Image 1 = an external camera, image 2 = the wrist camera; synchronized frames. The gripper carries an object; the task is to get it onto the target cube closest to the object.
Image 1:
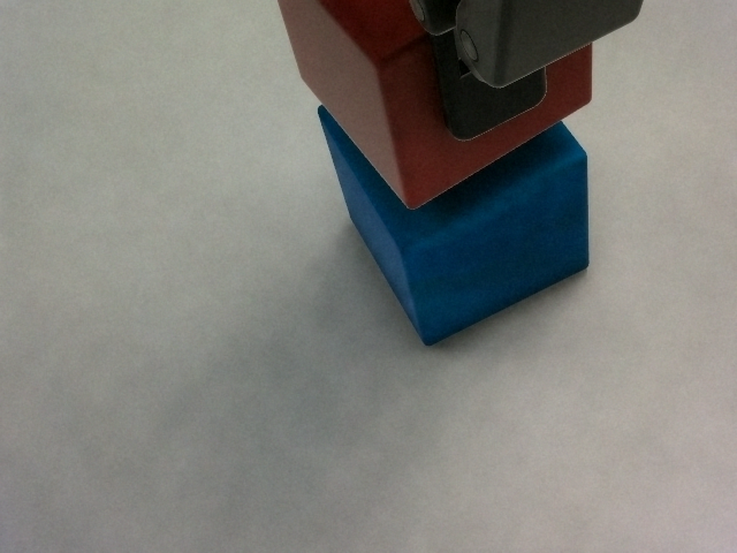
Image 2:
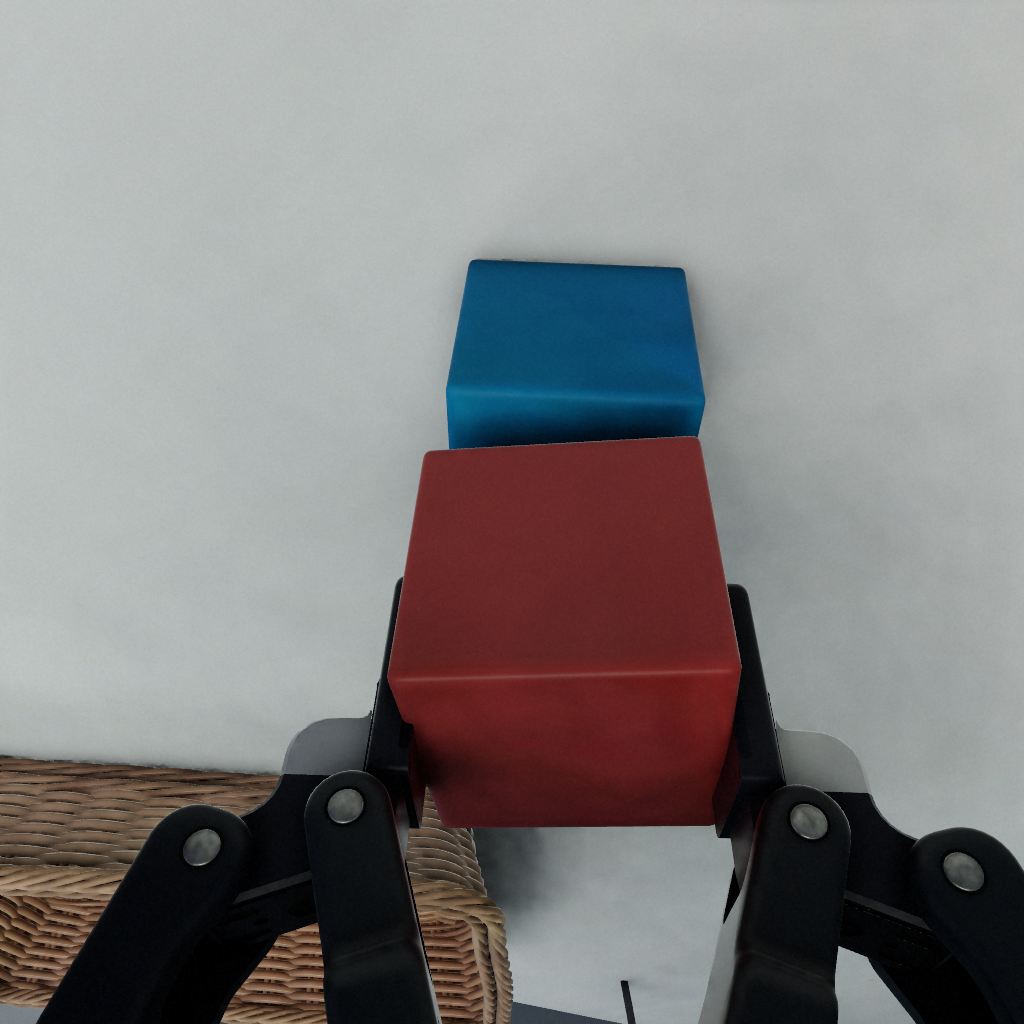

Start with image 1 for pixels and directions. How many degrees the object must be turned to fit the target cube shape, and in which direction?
7° clockwise
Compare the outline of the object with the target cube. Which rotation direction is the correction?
Clockwise
